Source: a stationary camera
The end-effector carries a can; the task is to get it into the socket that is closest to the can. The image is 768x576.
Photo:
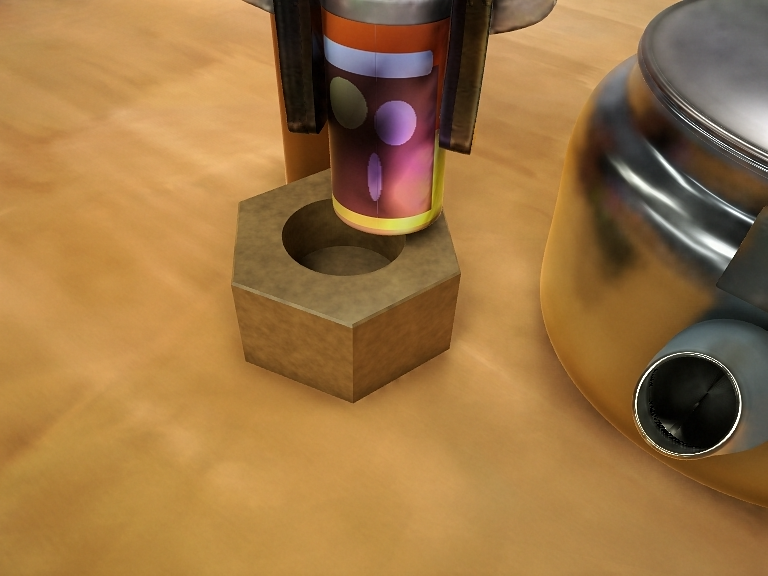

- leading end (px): [386, 208]
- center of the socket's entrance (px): [344, 234]
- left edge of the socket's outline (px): [281, 233]
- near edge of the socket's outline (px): [341, 277]
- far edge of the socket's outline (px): [345, 196]
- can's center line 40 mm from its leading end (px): [394, 50]
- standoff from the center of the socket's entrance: 2.1 mm
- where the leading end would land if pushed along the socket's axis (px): [386, 215]
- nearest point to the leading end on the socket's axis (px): [343, 227]
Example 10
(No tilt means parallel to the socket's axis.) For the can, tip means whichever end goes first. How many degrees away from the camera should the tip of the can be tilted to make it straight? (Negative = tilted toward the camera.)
5°
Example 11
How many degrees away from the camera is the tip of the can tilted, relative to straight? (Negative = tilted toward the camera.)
-5°
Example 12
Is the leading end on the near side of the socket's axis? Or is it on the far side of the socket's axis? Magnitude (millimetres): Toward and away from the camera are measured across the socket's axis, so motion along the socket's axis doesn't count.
far side, 7.9 mm
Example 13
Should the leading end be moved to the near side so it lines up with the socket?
yes
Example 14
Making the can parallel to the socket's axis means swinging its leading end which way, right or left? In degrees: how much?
right, 1 degree
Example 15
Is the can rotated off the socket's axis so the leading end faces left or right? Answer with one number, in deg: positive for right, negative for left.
-1
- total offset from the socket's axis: 13.3 mm
